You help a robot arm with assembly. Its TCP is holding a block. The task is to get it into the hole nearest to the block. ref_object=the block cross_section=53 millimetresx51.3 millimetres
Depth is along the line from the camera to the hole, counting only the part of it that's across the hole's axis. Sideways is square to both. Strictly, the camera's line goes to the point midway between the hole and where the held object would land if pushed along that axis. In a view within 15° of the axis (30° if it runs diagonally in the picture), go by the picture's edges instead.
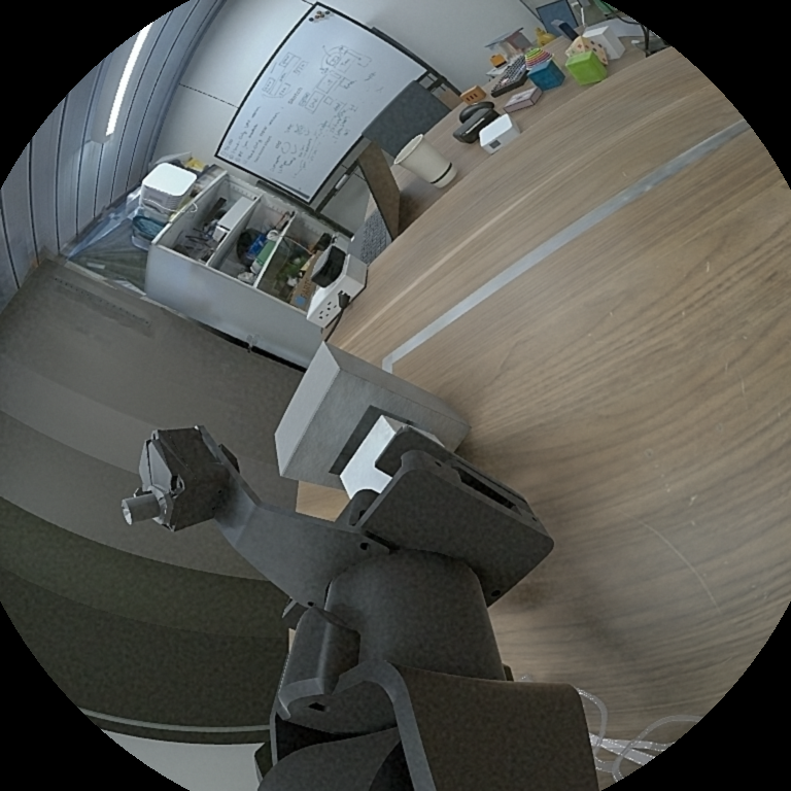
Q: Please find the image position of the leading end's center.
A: (388, 454)
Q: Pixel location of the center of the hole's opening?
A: (381, 450)
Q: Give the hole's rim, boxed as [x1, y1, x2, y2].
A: [328, 404, 431, 486]
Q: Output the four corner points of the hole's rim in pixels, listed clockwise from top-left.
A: (369, 404), (431, 429), (390, 486), (328, 472)
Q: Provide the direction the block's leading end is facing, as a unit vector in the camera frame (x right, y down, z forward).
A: [-0.43, -0.49, 0.76]
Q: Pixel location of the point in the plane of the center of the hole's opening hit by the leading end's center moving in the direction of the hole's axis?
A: (387, 453)
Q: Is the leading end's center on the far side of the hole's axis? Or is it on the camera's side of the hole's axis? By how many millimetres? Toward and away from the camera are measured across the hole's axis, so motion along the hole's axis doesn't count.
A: 4.7 mm to the far side
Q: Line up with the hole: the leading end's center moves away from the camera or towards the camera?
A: towards
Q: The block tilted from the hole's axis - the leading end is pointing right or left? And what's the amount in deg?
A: 1.5° left
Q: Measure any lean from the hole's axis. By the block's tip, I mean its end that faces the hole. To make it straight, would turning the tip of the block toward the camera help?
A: No
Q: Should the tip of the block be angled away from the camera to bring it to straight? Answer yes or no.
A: yes
